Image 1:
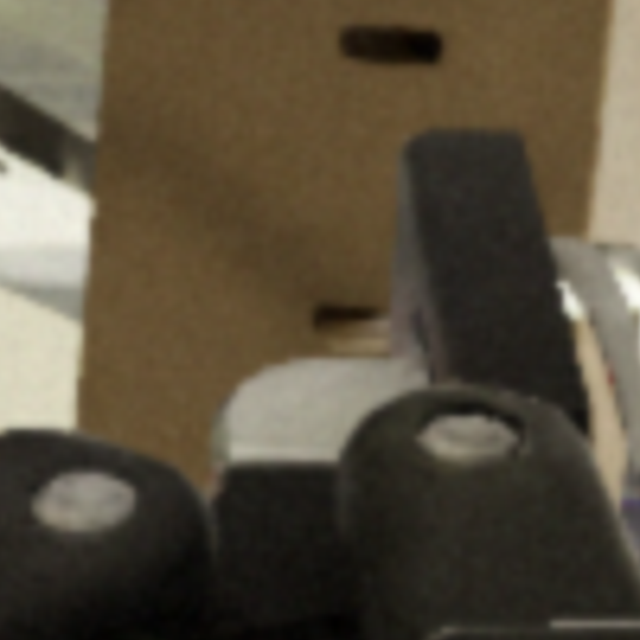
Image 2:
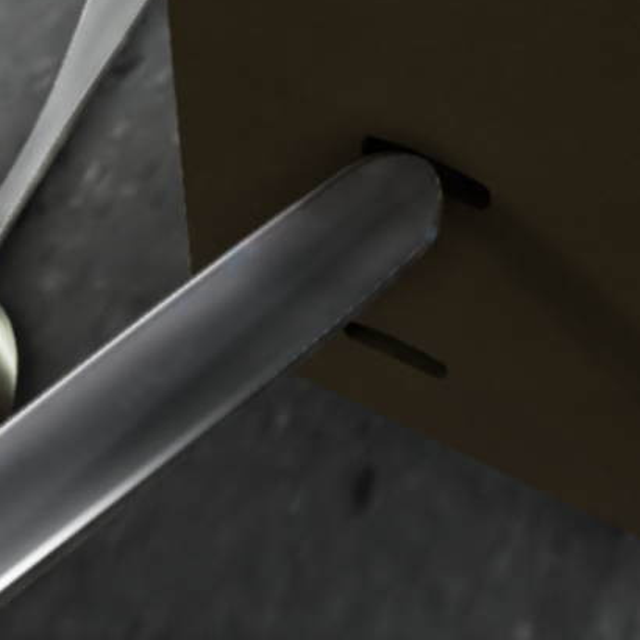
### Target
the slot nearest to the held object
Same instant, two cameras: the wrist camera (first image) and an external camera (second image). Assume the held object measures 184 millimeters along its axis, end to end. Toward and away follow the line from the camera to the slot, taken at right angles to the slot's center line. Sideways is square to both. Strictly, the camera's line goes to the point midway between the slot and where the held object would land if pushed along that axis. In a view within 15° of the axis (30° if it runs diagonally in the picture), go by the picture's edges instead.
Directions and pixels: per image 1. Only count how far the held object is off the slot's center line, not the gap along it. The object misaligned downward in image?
Yes
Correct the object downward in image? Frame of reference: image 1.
No
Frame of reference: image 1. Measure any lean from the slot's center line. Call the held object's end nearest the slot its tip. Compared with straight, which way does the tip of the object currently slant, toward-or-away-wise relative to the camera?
Away from the camera
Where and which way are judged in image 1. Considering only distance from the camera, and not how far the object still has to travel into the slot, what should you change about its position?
Move it closer to the camera
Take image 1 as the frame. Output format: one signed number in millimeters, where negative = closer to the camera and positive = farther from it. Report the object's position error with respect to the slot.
2
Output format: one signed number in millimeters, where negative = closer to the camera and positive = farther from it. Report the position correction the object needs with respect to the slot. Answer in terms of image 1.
-2
